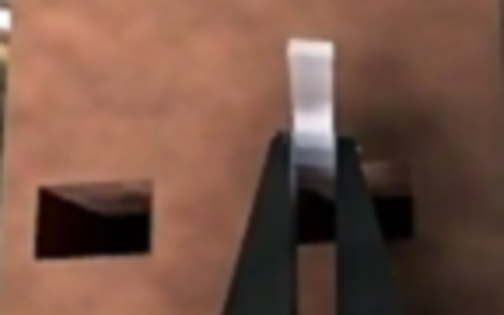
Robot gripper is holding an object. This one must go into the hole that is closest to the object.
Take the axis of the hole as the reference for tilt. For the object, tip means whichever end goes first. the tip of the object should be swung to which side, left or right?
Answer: right
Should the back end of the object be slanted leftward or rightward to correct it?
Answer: It should be slanted leftward.
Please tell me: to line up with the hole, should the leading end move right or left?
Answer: Right
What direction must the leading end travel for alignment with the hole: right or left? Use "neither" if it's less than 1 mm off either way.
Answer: Right
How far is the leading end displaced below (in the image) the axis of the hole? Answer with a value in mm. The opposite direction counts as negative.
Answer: -2
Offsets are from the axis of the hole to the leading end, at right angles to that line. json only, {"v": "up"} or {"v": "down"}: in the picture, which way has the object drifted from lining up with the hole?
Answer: {"v": "up"}
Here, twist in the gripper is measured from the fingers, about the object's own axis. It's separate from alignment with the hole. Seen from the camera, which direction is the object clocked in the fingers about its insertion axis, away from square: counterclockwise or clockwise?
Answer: clockwise
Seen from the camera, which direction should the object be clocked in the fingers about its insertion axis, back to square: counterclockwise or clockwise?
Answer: counterclockwise
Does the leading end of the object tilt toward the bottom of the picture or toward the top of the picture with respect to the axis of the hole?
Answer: Down
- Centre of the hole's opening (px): (348, 202)
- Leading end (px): (315, 175)
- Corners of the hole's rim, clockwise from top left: (286, 168), (410, 159), (413, 238), (286, 245)
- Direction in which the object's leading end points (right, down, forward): [-0.01, 0.43, 0.90]
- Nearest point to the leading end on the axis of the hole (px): (337, 193)
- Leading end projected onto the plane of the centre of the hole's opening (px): (327, 185)
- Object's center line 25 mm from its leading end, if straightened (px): (228, 107)
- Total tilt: 14°
